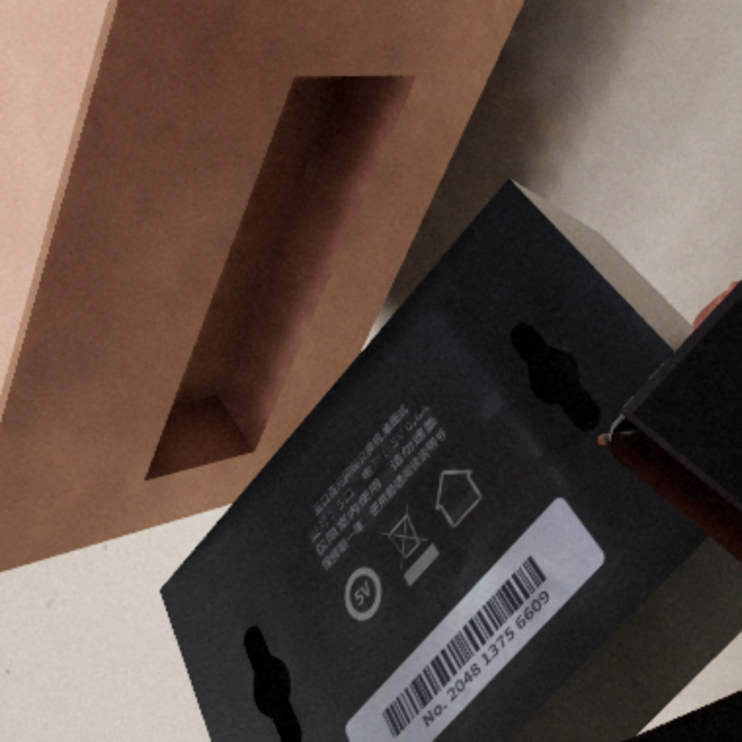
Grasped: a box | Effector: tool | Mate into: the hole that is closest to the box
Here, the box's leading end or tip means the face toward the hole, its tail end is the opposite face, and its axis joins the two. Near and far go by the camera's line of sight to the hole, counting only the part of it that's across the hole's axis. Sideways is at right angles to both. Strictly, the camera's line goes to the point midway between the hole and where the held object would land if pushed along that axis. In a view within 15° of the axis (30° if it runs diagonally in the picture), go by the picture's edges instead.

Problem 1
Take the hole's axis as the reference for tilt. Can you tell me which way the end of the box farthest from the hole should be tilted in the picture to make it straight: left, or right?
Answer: Right
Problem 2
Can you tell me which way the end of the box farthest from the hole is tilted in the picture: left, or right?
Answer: Left
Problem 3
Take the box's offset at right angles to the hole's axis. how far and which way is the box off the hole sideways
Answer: 1.2 mm right
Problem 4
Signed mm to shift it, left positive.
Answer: 1.2 mm
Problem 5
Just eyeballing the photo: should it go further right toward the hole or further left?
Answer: It should go further left.
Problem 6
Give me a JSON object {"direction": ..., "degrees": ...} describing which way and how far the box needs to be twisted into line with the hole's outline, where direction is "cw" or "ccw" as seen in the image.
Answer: {"direction": "ccw", "degrees": 22}
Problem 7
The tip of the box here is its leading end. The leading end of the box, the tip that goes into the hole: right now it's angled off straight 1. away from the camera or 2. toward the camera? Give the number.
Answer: 1
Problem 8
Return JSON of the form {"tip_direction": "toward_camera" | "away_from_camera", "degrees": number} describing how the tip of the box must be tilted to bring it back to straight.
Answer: {"tip_direction": "toward_camera", "degrees": 10}
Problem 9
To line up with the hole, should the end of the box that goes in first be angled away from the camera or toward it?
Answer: toward
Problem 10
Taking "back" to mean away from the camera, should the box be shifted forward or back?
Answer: forward
